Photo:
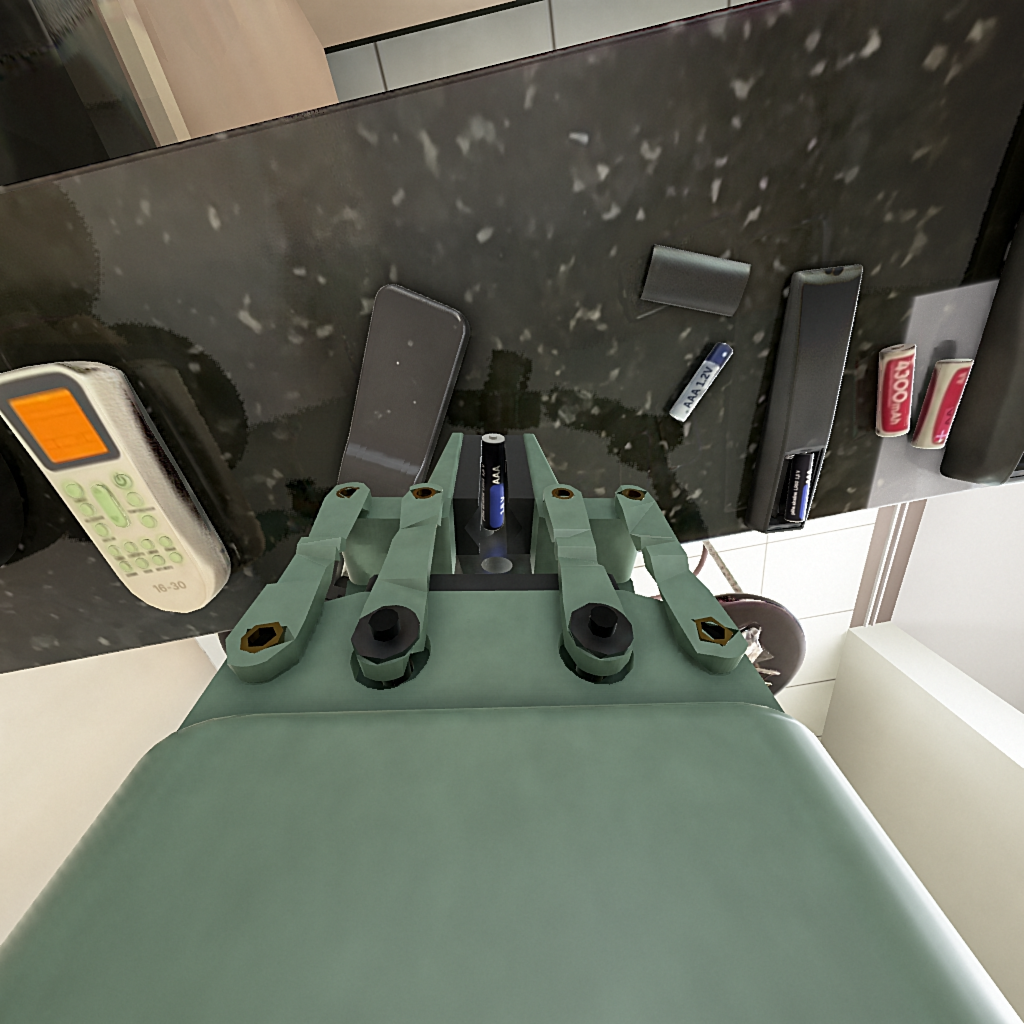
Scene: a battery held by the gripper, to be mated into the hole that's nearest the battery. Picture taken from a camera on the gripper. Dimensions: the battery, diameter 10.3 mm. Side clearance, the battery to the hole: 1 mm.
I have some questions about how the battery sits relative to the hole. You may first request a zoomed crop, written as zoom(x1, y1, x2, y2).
zoom(420, 440, 540, 560)
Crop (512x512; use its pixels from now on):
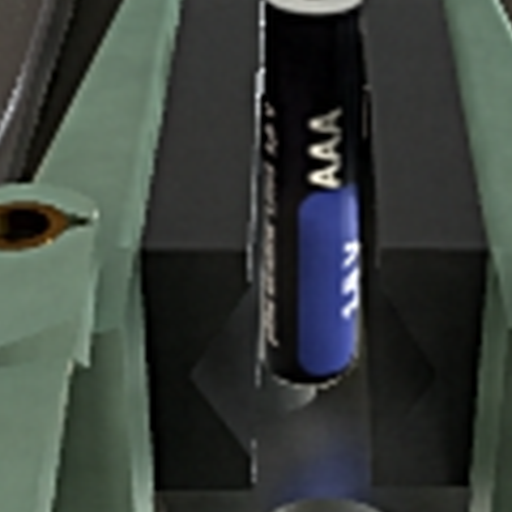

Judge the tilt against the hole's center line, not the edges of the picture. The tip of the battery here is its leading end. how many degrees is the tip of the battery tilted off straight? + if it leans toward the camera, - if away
-10°

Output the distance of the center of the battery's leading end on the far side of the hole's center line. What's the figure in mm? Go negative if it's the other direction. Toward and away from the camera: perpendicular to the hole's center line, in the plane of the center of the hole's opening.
0.0

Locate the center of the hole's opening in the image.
[260, 387]

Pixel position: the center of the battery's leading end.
[308, 364]

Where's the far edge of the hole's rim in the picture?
[261, 363]

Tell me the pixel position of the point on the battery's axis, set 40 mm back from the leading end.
[313, 23]

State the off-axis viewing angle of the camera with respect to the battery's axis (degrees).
54°

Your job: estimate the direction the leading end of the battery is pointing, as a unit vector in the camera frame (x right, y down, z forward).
[-0.04, 0.83, 0.56]

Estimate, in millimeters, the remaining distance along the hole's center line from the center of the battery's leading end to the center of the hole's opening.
3.0 mm

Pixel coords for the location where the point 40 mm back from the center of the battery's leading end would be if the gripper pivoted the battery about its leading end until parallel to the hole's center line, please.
[321, 1]

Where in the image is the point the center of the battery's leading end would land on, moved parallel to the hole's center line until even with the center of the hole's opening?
[308, 388]

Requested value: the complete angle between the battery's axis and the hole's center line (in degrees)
10°
